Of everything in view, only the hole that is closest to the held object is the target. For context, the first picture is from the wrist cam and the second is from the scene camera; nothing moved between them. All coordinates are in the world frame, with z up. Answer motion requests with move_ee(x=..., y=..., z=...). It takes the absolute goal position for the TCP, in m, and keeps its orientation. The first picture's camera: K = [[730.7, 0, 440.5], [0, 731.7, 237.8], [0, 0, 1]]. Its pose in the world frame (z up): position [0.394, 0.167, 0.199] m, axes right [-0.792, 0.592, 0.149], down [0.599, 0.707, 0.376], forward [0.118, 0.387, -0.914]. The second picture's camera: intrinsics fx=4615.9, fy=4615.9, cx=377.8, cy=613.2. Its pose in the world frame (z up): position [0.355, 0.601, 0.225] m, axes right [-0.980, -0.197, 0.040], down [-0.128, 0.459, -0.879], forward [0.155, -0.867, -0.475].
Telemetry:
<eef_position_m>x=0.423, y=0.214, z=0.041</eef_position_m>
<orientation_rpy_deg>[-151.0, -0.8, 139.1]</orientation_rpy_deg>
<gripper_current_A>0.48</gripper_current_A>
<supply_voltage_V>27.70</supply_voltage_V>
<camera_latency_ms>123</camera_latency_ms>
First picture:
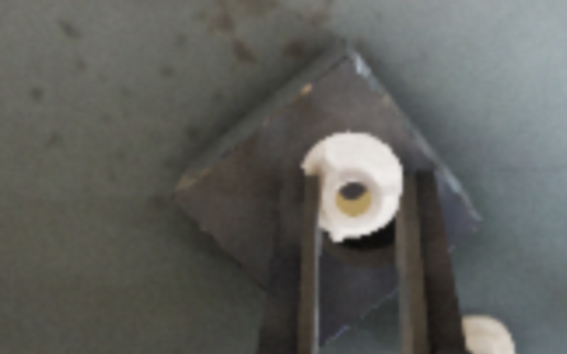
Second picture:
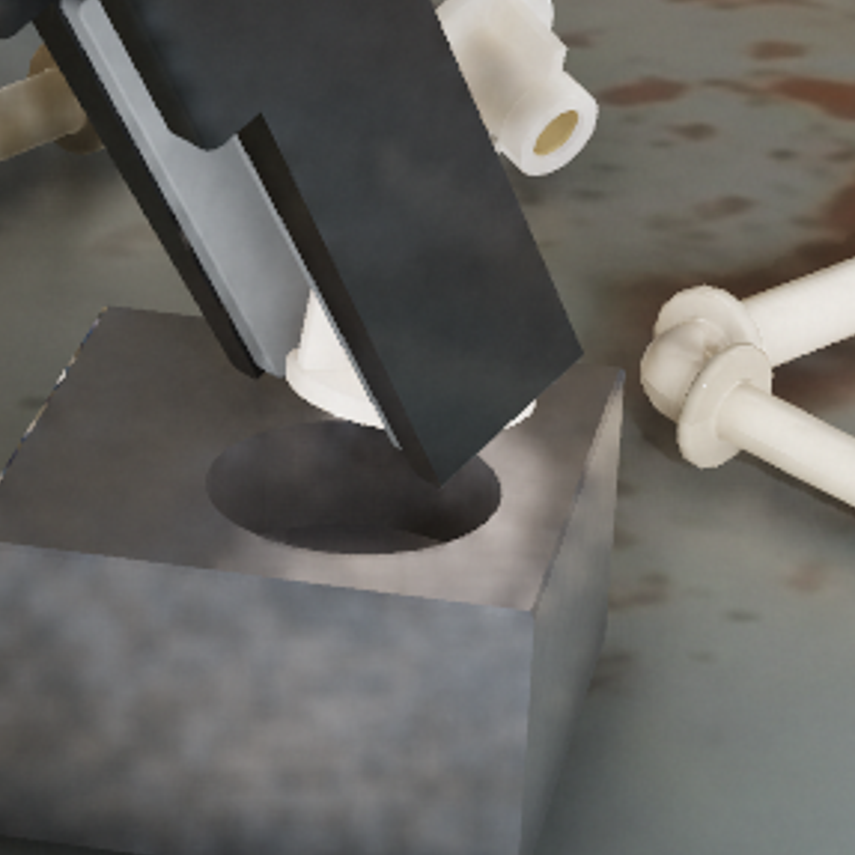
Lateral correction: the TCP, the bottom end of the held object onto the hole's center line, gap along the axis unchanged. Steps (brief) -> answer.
Now at x=0.423, y=0.214, z=0.041
Move by x=0.003, y=0.011, z=0.000
x: 0.423 + 0.003 = 0.426
y: 0.214 + 0.011 = 0.225
z: 0.041 + 0.000 = 0.041
Answer: move_ee(x=0.426, y=0.225, z=0.041)
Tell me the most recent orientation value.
[-151.0, -0.8, 139.1]
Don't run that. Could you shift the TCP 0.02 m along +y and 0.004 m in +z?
move_ee(x=0.423, y=0.234, z=0.045)
